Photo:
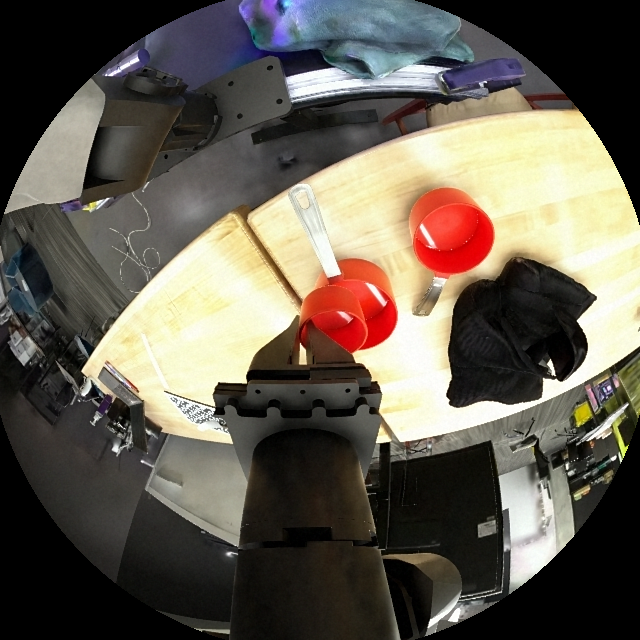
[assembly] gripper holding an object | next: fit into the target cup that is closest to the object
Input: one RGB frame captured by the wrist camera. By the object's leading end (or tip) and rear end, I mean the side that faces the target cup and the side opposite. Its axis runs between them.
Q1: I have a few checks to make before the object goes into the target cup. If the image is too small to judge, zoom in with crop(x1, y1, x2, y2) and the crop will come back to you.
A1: crop(220, 140, 480, 400)
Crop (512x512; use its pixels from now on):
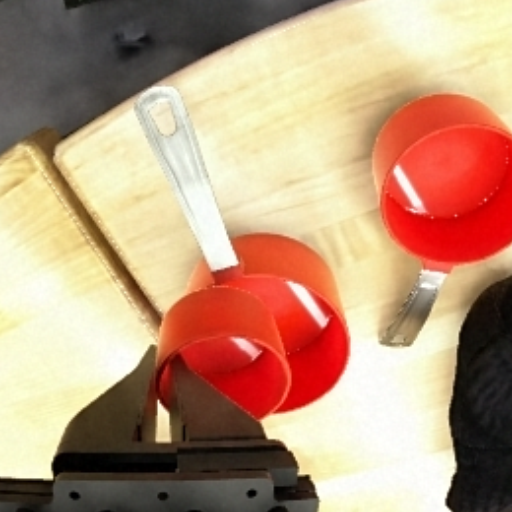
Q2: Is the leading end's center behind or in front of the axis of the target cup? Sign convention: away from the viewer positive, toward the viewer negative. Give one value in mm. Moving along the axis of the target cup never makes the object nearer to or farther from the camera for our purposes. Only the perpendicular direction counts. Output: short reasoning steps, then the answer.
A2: Leading end at [217, 331], target cup at [260, 353]
Gap along the axis ≈ 9.1 mm
Pushed straight in, it lands at [219, 319]
Its miss has a component of 29.5 px toward the viewer
Scale that way ≈ 1.68 px/mm
Offset = 29.5 / 1.68 = 17.6 mm
So: -17.6
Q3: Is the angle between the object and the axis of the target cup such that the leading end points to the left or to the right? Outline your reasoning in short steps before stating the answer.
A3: Leading end at [217, 331]
30 mm back along its center line: [222, 378]
If it were straight, that would be at [209, 377]
The difference has a component of 12.6 px to the right
At about 2.54 px/mm, that's 12.6 / 2.54 = 5.0 mm
Its rear end leans asin(5.0 / 30) = 10° that way, so its leading end points to the left
So: left
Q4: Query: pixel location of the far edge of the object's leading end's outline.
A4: [215, 372]
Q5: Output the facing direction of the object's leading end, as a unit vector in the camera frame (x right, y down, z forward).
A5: [-0.03, -0.65, 0.76]
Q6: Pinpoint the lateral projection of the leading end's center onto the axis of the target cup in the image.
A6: [259, 366]
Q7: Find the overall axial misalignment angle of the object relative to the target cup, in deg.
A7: 10°
